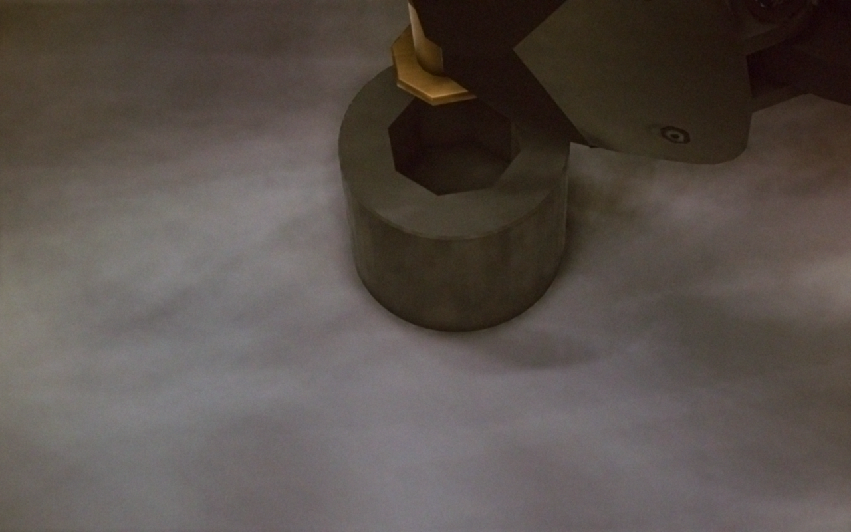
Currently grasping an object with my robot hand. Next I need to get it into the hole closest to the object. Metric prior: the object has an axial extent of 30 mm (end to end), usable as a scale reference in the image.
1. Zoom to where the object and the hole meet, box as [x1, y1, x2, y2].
[310, 0, 570, 260]
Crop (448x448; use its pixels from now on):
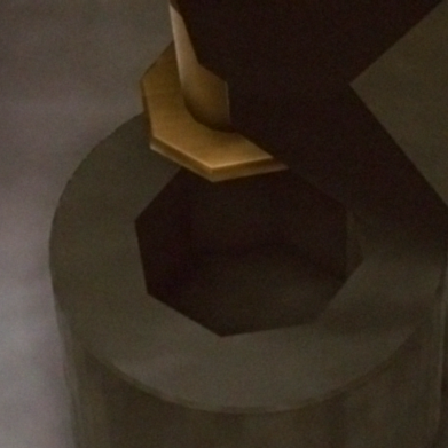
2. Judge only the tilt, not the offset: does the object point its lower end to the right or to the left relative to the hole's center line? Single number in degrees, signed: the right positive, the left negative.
3
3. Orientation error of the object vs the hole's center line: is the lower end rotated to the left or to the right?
right
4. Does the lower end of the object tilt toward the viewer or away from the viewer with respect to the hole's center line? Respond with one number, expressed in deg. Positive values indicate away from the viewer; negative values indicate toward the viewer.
1
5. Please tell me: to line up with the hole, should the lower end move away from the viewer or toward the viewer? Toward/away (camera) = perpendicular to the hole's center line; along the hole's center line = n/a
toward
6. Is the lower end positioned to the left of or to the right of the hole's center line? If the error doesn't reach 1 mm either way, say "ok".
ok
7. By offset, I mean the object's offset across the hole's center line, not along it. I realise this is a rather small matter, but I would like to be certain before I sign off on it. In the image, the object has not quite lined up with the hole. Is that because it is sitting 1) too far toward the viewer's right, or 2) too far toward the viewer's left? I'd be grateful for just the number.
2
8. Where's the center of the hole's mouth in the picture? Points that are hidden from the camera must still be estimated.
(248, 240)
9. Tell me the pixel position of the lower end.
(235, 104)
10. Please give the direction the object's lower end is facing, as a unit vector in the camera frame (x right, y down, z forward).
[0.08, 0.49, 0.87]
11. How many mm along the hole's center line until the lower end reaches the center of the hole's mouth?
19.6 mm
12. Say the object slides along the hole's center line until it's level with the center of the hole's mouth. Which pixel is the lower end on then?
(241, 221)
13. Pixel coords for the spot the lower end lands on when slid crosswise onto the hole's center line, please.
(243, 125)
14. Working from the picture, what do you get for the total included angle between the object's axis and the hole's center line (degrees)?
3°
